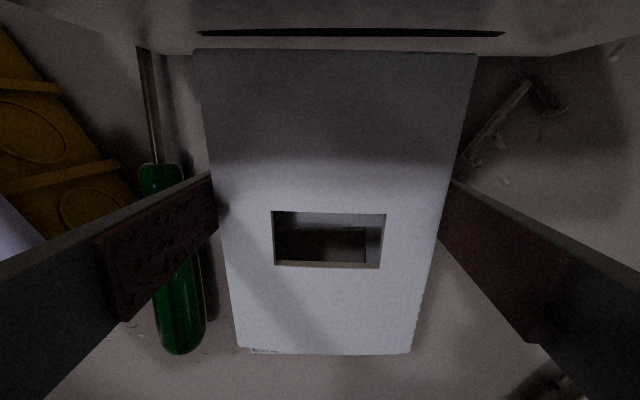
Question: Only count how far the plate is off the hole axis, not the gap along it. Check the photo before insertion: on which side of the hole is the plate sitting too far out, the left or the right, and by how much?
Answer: The left, 4 mm
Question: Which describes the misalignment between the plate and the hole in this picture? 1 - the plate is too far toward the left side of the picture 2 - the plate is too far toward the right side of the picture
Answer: 1
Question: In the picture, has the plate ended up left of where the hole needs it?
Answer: Yes
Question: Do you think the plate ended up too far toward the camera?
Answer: No
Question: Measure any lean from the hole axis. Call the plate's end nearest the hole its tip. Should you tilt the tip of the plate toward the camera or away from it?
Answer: away
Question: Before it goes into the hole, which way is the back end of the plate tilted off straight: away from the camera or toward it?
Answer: The back end is tilted 3° away from the camera.
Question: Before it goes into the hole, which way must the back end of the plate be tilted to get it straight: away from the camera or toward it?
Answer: The back end must be tilted 3° toward the camera.
